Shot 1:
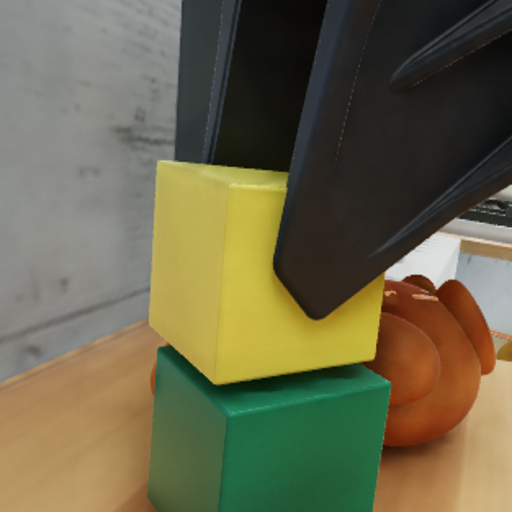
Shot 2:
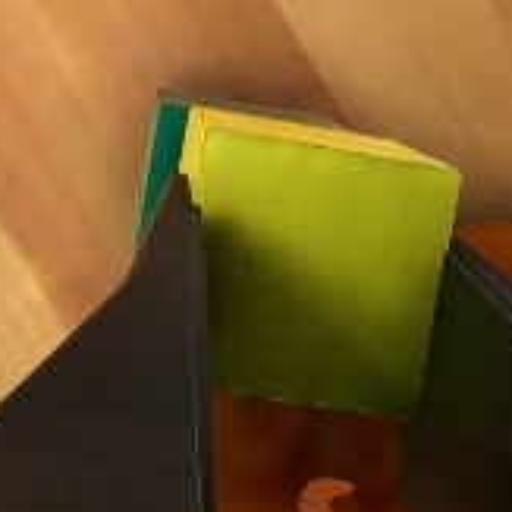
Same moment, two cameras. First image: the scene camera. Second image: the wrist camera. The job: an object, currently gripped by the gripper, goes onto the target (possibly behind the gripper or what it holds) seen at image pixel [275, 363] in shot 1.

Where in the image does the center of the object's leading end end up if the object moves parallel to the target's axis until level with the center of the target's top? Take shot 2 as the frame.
(273, 220)
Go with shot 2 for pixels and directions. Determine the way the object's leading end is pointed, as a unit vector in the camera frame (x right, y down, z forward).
[-0.10, 0.00, 0.99]
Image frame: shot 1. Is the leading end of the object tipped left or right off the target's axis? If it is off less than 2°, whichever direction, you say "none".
none
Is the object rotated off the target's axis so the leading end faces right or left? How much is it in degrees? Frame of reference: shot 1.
Right, 1°
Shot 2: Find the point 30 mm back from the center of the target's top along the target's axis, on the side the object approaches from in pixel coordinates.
(274, 278)
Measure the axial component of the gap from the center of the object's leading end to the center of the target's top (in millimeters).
2.6 mm
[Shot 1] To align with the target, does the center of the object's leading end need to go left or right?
Right
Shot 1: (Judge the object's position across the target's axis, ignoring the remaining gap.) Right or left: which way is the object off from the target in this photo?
It's off to the left.
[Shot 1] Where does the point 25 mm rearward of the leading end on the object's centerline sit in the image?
(274, 202)
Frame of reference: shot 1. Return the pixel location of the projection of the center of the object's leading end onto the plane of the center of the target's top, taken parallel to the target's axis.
(260, 357)
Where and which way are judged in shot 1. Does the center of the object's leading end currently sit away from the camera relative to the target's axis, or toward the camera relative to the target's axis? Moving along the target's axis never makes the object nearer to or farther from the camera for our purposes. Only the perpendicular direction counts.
Away
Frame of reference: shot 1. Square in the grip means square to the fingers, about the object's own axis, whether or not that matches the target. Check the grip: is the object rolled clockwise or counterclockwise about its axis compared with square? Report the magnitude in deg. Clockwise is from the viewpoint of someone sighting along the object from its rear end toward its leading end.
Counterclockwise, 1°
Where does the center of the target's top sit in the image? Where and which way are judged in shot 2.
(245, 222)
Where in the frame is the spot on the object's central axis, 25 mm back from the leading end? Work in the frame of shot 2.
(308, 267)
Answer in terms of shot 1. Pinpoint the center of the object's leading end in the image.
(261, 343)
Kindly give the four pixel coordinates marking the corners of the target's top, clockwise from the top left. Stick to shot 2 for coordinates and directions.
(160, 101), (364, 135), (329, 341), (124, 312)
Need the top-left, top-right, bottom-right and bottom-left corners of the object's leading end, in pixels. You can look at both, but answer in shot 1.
(147, 325), (293, 313), (375, 361), (214, 387)
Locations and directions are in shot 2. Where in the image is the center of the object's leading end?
(275, 223)
